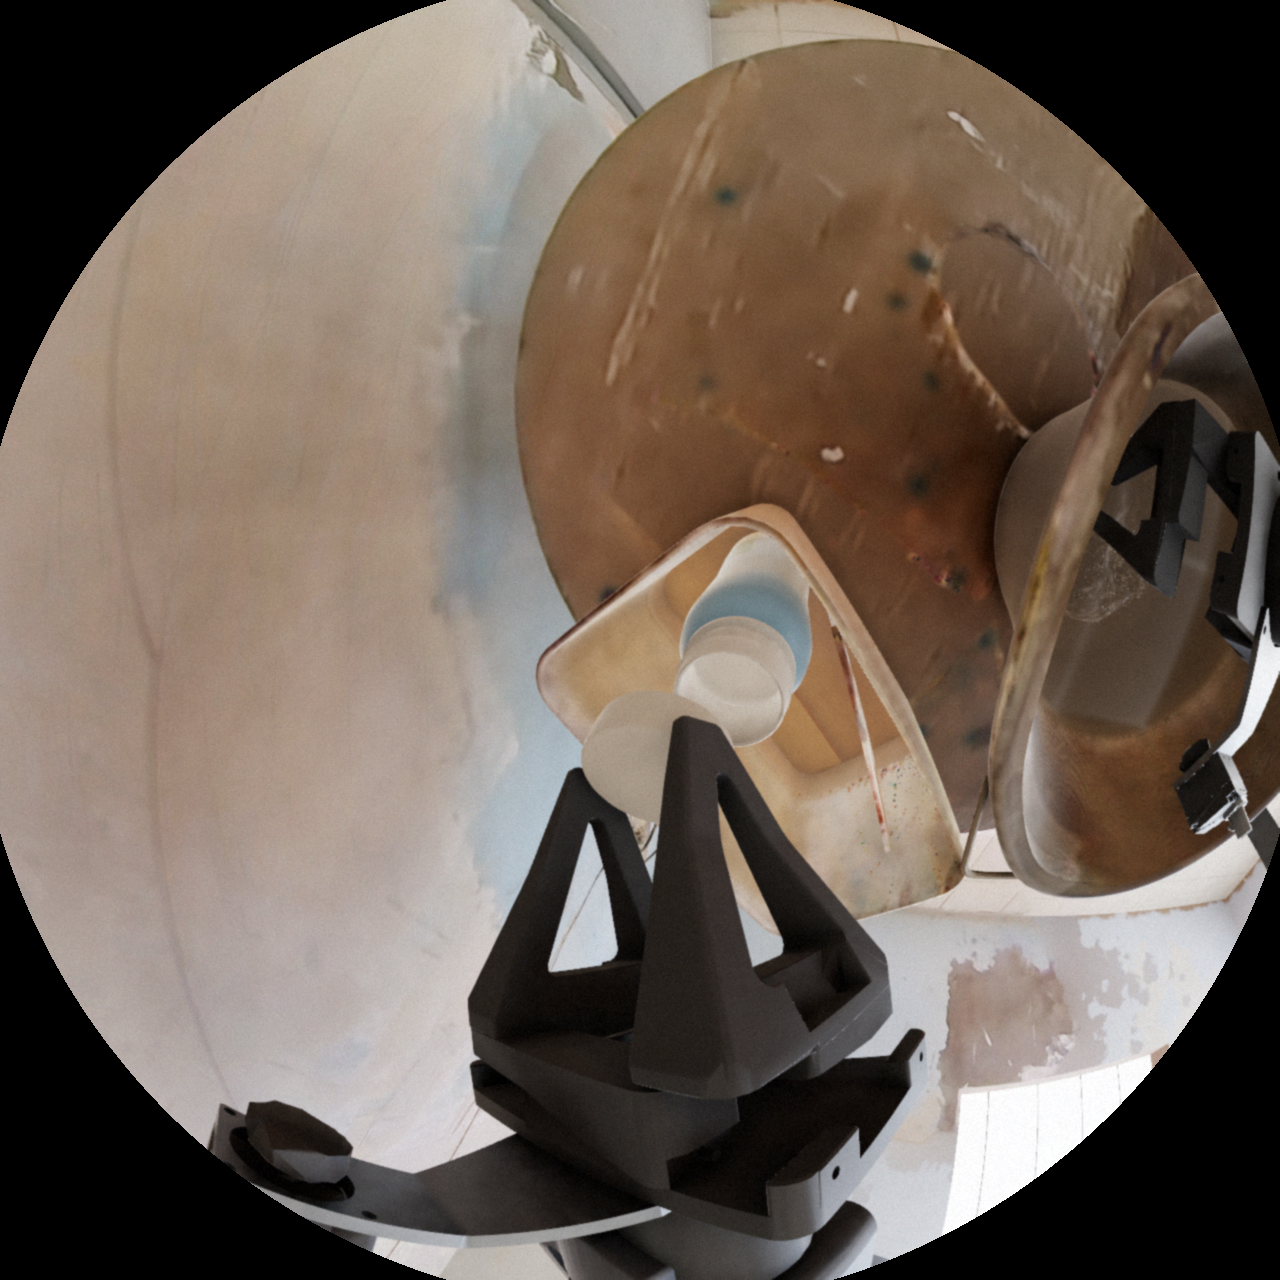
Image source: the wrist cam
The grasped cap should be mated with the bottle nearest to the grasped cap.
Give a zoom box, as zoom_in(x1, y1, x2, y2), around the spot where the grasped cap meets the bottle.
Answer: zoom_in(500, 550, 820, 870)
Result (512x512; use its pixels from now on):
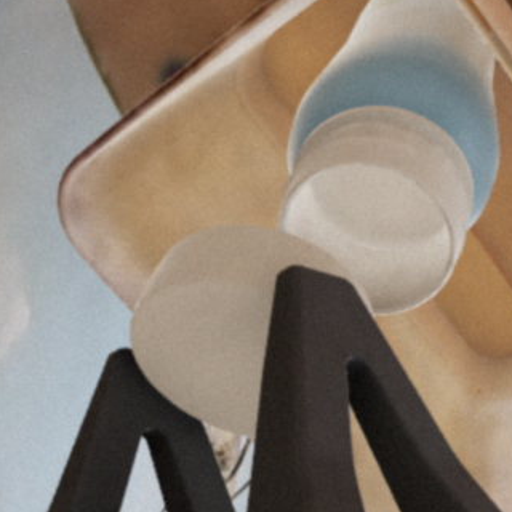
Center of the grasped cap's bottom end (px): x=262, y=313
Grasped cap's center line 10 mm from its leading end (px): x=246, y=353
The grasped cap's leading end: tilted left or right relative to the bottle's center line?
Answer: Left
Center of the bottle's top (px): x=365, y=243
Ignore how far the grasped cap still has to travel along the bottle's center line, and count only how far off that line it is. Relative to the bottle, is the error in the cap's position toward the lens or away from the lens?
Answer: Away from the lens
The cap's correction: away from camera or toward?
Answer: Toward the camera.
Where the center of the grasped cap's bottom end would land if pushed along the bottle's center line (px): x=285, y=266
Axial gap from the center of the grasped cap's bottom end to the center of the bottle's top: 15 mm
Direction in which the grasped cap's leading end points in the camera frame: [0.30, -0.53, 0.79]
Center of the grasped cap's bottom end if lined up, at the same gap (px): x=349, y=292
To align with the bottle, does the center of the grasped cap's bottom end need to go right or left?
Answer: Right
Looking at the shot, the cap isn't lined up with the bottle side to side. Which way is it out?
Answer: Left
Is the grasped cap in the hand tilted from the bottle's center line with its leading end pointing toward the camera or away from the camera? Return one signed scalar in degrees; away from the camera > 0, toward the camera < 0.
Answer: -6
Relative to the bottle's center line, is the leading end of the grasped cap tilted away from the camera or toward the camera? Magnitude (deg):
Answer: 6 degrees toward
